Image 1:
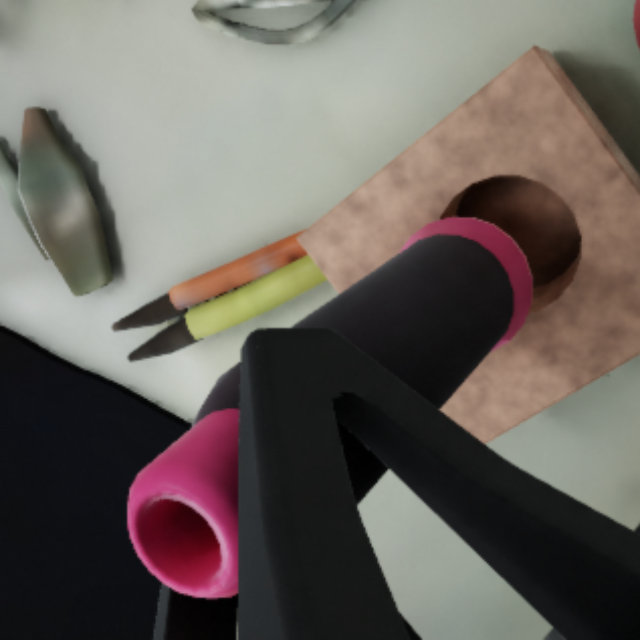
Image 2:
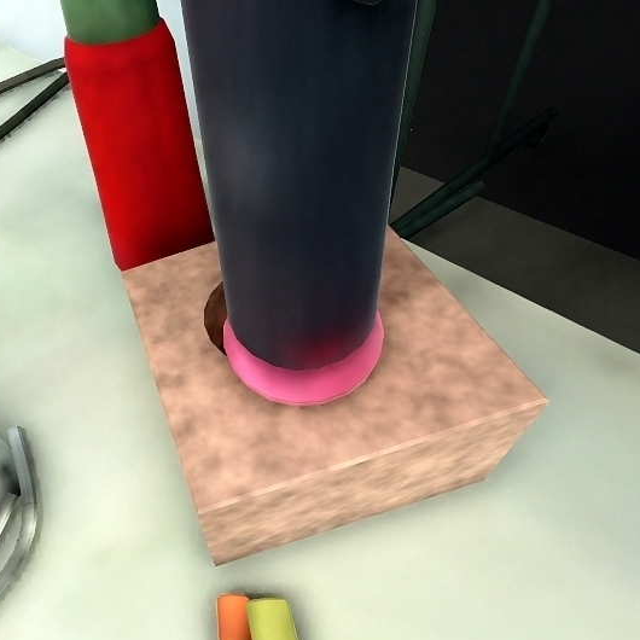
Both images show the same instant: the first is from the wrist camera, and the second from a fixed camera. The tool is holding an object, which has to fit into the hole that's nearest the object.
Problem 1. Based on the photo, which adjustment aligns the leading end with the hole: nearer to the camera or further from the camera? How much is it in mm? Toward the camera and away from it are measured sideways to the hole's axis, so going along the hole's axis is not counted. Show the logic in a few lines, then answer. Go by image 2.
Image 2: leading end at (299, 338), hole at (273, 311)
Image 1: leading end at (464, 284), hole at (506, 248)
Let g be the gap along the axis, d the offset away from image 2's camera, and s the offset to the right in image 2
s ≈ 7.3 mm
In image 2 it looks -7.4 mm out along the axis: 0.68 g + 0.73 d - 0.03 s = -7.4
In image 1 it looks 14.9 mm out along the axis: 0.28 g - 0.66 d + 0.7 s = 14.9
Solving: g = 3.7 mm, d = -13.3 mm
Answer: 13.3 mm further

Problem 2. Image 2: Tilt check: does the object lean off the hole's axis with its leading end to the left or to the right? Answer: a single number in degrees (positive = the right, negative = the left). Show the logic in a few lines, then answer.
Leading end at (299, 338)
50 mm back along its center line: (303, 184)
If it were straight, that would be at (311, 164)
The difference has a component of 7.8 px to the left
At about 5.77 px/mm, that's 7.8 / 5.77 = 1.4 mm
Its tail end leans asin(1.4 / 50) = 2° that way, so its leading end points to the right
Answer: 2

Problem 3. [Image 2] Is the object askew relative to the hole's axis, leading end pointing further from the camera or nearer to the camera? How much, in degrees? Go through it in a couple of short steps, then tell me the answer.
Leading end at (299, 338)
50 mm back along its center line: (303, 184)
If it were straight, that would be at (311, 164)
The difference has a component of 17.8 px nearer to the camera
At about 3.26 px/mm, that's 17.8 / 3.26 = 5.5 mm
Its tail end leans asin(5.5 / 50) = 6° that way, so its leading end points further from the camera
Answer: 6° further

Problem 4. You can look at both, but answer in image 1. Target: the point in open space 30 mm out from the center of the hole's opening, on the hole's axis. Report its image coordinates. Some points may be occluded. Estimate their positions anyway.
(487, 278)

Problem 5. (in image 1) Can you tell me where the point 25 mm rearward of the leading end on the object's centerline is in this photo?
(432, 313)

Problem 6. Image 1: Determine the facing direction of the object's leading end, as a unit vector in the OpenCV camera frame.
[0.33, -0.24, 0.91]

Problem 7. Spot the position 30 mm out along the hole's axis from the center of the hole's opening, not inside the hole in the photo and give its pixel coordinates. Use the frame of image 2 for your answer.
(273, 226)

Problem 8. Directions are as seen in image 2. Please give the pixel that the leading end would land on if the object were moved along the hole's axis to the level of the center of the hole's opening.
(299, 347)

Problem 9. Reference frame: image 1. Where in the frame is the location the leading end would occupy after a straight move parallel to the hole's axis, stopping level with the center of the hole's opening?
(466, 280)

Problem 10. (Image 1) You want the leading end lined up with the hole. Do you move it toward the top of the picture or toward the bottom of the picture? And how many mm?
10.3 mm up
